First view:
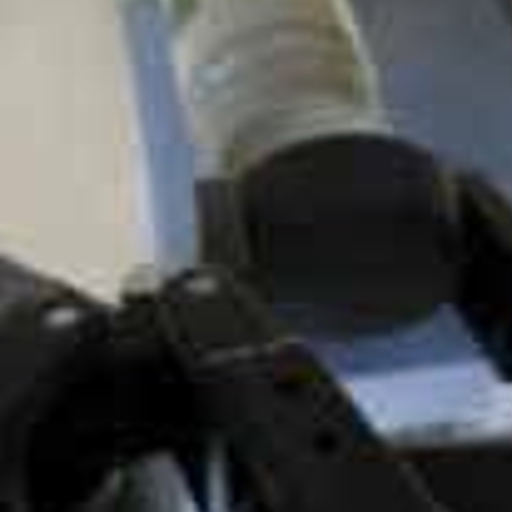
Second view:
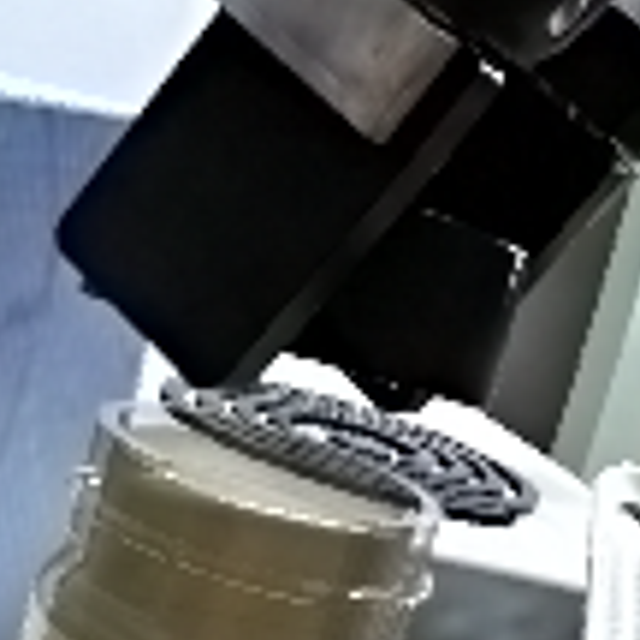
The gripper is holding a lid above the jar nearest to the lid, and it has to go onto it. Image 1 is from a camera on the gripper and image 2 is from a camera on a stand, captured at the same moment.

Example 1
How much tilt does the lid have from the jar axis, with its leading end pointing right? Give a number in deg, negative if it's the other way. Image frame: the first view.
6.8
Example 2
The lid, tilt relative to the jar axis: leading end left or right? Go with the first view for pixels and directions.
Right
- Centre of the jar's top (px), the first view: (299,167)
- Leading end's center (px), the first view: (338,209)
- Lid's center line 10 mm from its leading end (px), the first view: (345,254)
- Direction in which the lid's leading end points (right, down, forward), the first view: [-0.02, -0.74, 0.68]
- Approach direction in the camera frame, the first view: [-0.13, -0.70, 0.71]
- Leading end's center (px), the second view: (284,349)
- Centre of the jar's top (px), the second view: (271,458)
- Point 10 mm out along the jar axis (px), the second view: (298,363)
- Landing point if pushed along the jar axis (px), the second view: (253,462)
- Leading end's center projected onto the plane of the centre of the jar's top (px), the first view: (323,164)
